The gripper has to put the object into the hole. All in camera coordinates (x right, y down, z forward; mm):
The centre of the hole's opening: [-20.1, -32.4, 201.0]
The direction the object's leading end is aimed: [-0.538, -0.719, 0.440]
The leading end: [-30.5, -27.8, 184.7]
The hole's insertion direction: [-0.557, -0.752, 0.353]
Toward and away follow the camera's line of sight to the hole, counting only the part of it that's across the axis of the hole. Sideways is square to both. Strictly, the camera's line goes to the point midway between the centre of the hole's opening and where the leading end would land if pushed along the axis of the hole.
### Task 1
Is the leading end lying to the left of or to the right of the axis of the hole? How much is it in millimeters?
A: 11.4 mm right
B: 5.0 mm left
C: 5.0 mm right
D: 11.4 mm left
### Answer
D

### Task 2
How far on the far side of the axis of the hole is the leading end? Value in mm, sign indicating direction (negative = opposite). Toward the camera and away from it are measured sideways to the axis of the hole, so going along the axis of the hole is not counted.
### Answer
-15.9

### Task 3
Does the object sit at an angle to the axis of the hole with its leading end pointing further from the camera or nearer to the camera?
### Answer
Further
